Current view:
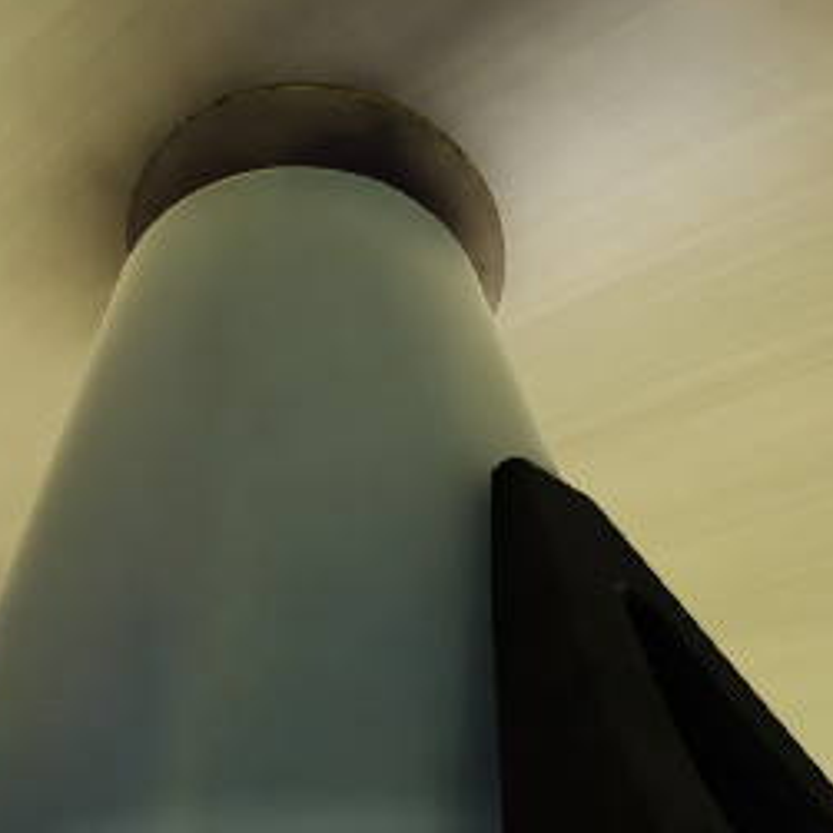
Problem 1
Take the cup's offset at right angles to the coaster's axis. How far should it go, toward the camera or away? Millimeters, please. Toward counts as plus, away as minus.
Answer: +5.3 mm
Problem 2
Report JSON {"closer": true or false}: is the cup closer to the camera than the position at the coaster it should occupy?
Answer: {"closer": false}
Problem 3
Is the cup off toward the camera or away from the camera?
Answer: away from the camera
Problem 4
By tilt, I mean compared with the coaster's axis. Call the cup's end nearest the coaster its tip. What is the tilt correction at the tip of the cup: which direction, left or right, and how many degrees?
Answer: Right, 9°
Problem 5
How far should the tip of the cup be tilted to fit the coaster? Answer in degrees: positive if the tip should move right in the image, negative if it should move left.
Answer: +9°
